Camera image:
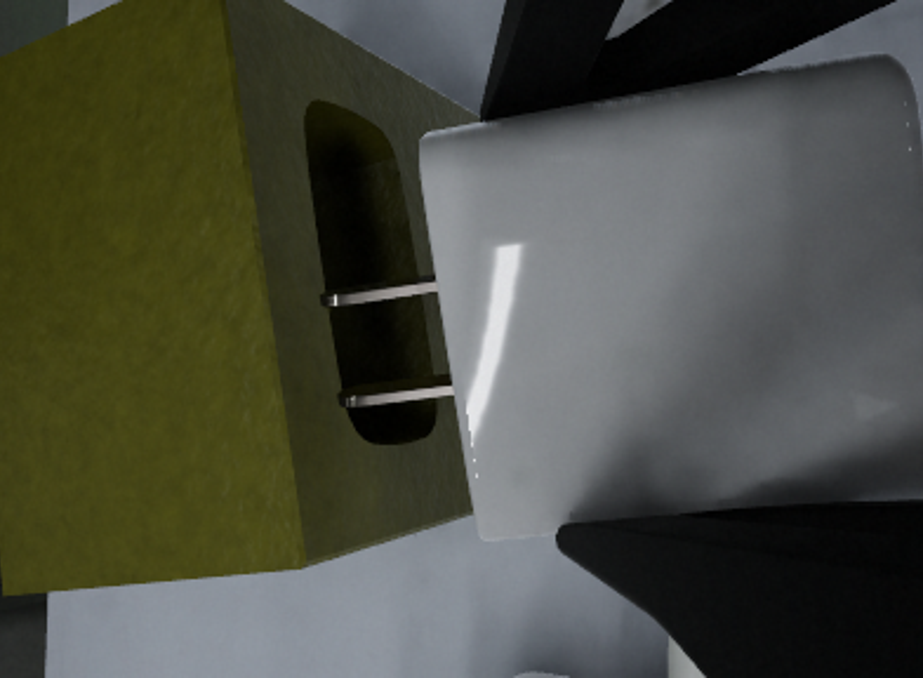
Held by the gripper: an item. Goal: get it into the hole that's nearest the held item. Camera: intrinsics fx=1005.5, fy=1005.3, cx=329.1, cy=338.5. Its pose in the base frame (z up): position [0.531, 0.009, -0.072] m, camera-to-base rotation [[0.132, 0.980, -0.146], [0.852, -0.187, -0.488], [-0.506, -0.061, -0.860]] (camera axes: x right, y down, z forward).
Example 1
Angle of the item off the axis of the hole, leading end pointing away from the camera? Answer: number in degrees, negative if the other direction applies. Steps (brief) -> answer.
If it were straight, the item would be seen about 61° from end-on
It's seen about 77° from end-on
Its back end leans 77 - 61 = 16° away from the camera, so its leading end points toward the camera
Final answer: -16
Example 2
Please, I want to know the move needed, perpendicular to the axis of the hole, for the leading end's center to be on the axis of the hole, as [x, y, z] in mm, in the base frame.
[-13.9, 0.0, -25.1]
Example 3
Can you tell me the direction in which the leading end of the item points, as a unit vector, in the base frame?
[-0.03, -0.96, 0.28]
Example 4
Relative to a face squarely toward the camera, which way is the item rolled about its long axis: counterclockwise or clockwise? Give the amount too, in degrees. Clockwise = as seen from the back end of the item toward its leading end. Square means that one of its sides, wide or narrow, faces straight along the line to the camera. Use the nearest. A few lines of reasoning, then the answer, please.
Across its leading end, its midline runs from (320, 294) to (339, 403)
Square to the camera, that would run from (322, 293) to (337, 405)
So it's rolled about 10° counterclockwise
Final answer: Counterclockwise, 10°
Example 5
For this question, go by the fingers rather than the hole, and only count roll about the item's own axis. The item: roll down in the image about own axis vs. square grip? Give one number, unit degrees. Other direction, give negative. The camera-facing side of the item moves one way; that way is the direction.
21
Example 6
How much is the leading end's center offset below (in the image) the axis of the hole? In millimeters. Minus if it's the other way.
8.7
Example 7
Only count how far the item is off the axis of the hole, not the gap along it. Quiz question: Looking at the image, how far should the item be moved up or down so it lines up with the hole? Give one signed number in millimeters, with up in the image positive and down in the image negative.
+8.7 mm
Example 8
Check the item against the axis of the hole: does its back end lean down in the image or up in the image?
Down
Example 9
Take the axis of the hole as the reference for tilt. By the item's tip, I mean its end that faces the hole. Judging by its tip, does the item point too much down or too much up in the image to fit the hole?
up
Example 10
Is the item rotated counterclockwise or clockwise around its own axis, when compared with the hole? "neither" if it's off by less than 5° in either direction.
Counterclockwise
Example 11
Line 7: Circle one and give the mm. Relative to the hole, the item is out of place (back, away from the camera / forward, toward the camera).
Forward, toward the camera, 27.3 mm
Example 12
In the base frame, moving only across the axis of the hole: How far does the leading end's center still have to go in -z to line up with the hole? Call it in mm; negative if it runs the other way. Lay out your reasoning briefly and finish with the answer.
Move down in the image ≈ -8.7 mm, along [0.98, 0.00, -0.20]
Move away from the camera ≈ 27.3 mm, along [-0.20, 0.00, -0.98]
z: -8.7 × -0.2 + 27.3 × -0.98 = -25.0 mm
Final answer: 25.0
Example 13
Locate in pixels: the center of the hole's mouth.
(374, 273)
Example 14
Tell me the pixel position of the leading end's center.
(330, 349)
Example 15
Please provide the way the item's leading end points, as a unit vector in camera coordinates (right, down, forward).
[-0.96, 0.13, 0.23]
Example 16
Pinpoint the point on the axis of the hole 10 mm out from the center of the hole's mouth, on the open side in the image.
(434, 258)
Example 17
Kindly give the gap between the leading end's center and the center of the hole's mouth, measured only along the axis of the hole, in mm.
4.8 mm
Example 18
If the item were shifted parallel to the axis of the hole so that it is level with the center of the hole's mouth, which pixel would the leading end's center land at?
(298, 356)
